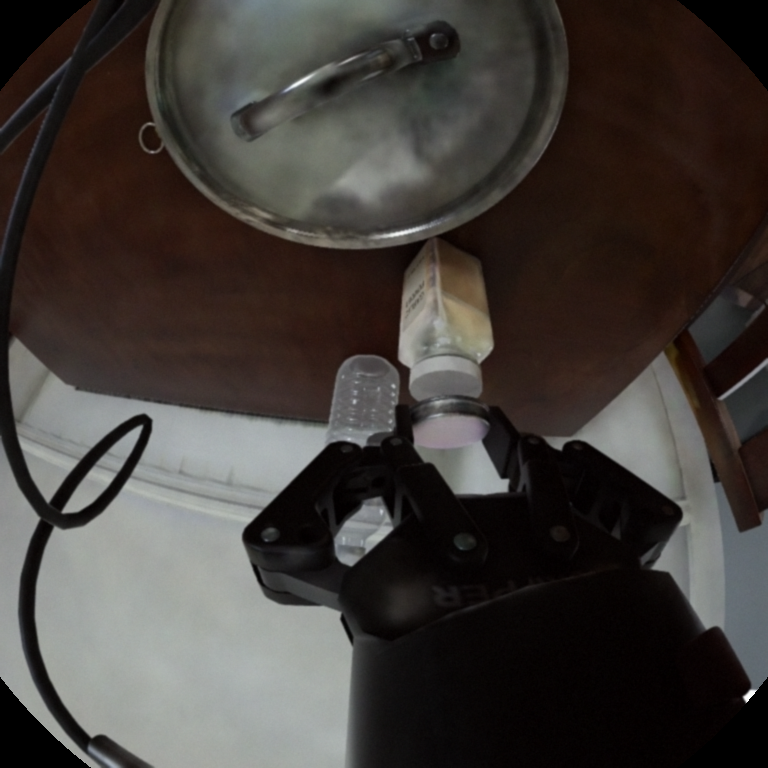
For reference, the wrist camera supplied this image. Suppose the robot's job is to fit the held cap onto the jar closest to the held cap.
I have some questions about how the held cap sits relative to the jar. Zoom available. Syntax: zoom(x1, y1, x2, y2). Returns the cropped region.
zoom(380, 280, 540, 440)
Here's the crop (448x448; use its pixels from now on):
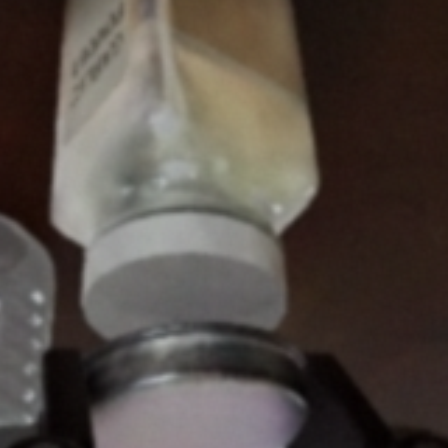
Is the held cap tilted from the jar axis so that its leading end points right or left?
Left
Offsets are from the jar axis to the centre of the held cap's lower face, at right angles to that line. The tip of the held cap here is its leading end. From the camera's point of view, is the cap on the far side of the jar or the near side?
The far side
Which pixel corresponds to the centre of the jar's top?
[185, 309]
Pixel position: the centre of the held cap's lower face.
[188, 379]
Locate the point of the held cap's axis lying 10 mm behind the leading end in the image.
[191, 428]
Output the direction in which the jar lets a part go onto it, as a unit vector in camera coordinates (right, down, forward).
[0.08, -0.85, 0.52]
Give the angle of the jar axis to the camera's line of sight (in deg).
60
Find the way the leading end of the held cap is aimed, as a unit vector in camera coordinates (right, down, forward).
[0.03, -0.85, 0.52]
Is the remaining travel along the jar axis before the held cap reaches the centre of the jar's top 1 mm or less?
No
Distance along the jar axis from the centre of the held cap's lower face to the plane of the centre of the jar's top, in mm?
12 mm
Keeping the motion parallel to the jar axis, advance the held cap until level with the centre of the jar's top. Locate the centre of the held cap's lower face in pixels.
[188, 321]
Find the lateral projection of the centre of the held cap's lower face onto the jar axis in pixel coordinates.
[185, 368]
